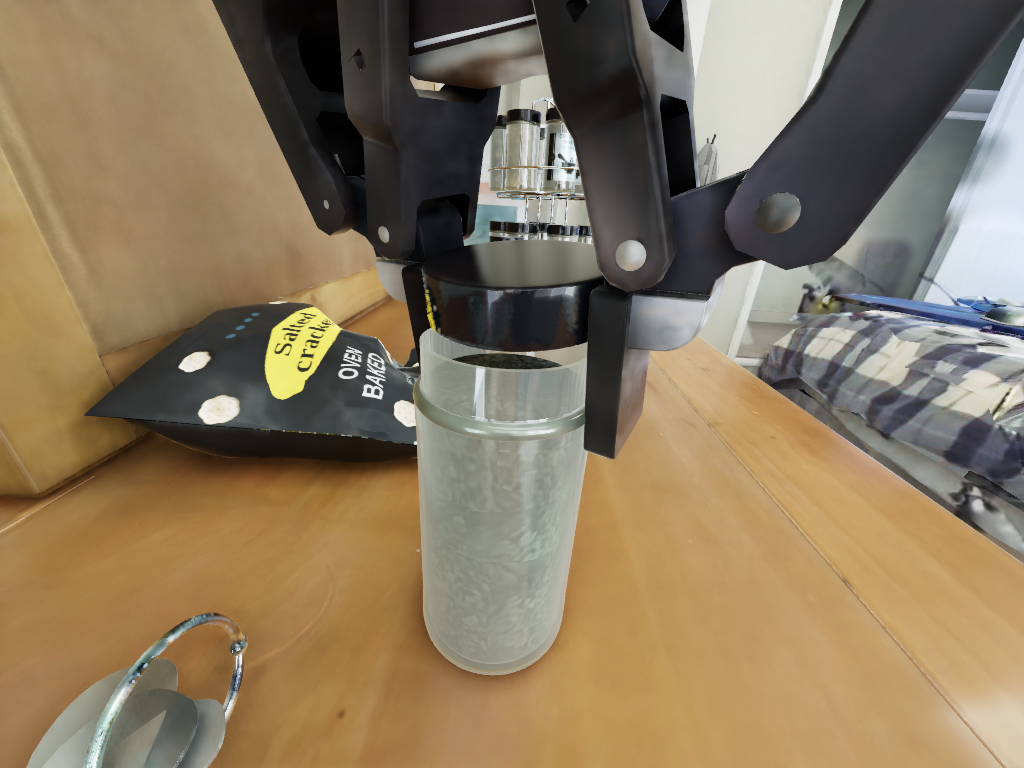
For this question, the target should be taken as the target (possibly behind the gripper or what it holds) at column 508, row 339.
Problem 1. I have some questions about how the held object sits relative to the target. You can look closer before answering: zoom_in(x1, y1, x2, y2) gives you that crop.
zoom_in(290, 110, 690, 510)
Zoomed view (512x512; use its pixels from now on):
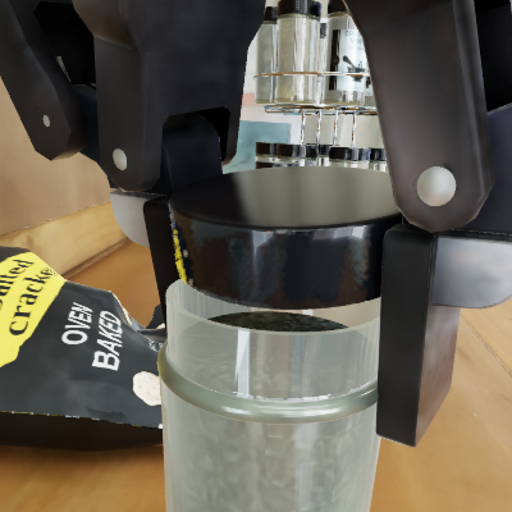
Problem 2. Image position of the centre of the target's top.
(280,293)
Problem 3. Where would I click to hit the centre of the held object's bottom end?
(299,258)
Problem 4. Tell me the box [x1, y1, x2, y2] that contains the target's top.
[167, 266, 393, 335]
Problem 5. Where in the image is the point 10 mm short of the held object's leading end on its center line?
(298,203)
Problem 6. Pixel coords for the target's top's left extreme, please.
(168,286)
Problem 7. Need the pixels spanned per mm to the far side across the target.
1.6
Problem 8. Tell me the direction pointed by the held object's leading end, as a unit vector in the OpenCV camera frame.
[0.03, 0.86, 0.51]
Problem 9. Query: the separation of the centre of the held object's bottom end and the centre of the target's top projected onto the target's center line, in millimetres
5.4
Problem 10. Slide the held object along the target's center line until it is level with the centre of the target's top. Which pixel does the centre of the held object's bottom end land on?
(297,286)
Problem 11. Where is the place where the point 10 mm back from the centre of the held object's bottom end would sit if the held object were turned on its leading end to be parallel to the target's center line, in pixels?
(303,202)
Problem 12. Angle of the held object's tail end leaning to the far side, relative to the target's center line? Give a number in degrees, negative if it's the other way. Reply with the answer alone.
-7
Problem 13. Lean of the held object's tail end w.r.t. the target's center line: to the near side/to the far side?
near side
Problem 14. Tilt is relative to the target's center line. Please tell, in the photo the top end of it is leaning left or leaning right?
left
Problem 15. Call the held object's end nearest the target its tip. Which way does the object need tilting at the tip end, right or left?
Left
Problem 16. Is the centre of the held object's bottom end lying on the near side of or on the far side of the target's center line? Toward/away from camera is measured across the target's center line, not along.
far side
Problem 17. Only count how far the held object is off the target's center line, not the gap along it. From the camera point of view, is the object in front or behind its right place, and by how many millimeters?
Behind, 5.5 mm
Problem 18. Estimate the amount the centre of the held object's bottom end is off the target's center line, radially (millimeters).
6.3
